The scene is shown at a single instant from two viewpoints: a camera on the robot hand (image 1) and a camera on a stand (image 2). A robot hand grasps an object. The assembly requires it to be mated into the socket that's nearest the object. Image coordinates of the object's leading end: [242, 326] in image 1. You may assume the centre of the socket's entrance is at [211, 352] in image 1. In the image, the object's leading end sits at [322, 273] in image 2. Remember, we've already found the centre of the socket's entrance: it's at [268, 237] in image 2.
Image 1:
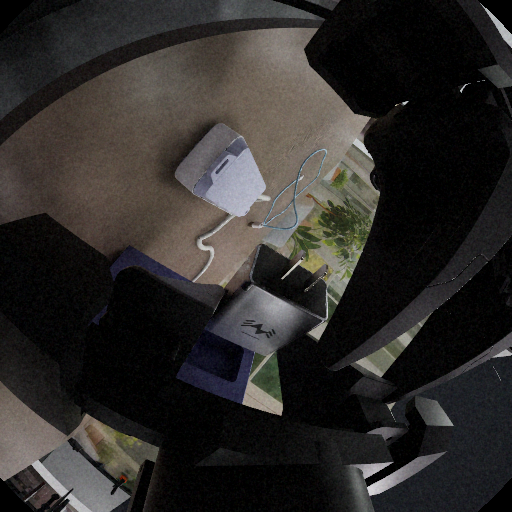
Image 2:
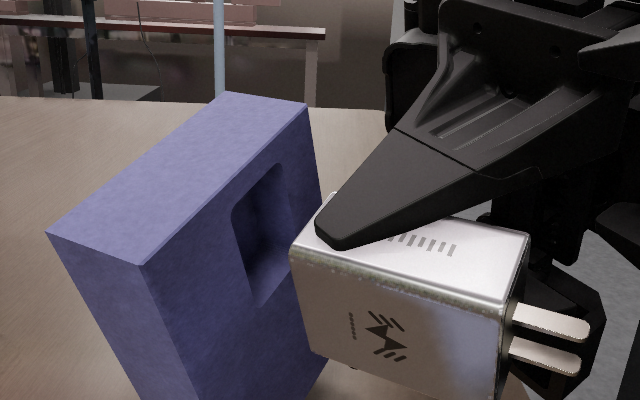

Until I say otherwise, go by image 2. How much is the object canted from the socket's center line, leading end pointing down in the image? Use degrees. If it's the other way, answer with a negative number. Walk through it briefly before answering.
Leading end at [322, 273]
50 mm back along its center line: [504, 327]
If it were straight, that would be at [503, 329]
The difference has a component of 2.8 px up in the image
At about 4.2 px/mm, that's 2.8 / 4.2 = 0.7 mm
Its rear end leans asin(0.7 / 50) = 1° that way, so its leading end points down in the image
=> 1

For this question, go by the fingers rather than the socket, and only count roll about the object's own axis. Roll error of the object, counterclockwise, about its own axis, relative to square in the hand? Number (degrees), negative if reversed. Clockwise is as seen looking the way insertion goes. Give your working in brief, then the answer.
Across its leading end, its midline runs from [298, 308] to [343, 241]
Square in the fingers, that would run from [298, 307] to [343, 242]
So it's rolled about 1° counterclockwise
=> 1

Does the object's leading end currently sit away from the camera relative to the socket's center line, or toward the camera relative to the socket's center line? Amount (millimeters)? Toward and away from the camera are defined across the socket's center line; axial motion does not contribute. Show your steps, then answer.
Image 2: leading end at [322, 273], socket at [268, 237]
Image 1: leading end at [242, 326], socket at [211, 352]
Let g be the gap along the axis, d the offset away from image 2's camera, and s the offset downward in image 2
s ≈ 5.7 mm
In image 2 it looks 17.2 mm out along the axis: 0.86 g + 0.51 d - 0.01 s = 17.2
In image 1 it looks 24.8 mm out along the axis: 0.44 g - 0.82 d + 0.35 s = 24.8
Solving: g = 27.7 mm, d = -12.9 mm
=> toward, 12.9 mm

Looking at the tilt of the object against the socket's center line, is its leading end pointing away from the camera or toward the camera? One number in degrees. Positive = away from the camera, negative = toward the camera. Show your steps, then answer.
If it were straight, the object would be seen about 66° from end-on
It's seen about 65° from end-on
Its rear end leans 66 - 65 = 1° toward the camera, so its leading end points away from the camera
=> 1

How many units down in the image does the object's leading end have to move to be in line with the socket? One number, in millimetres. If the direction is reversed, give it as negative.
-5.7

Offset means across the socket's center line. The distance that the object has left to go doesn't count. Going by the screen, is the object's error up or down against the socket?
The error is down on the screen.
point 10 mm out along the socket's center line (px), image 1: [217, 348]
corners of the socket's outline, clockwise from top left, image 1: [189, 321], [244, 348], [235, 383], [174, 356]
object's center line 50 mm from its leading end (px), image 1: [291, 283]
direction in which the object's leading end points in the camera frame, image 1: [-0.49, 0.60, 0.63]
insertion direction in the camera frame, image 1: [-0.48, 0.61, 0.63]
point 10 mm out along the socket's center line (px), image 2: [294, 244]
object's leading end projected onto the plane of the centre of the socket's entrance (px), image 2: [242, 248]
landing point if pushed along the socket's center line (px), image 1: [225, 341]
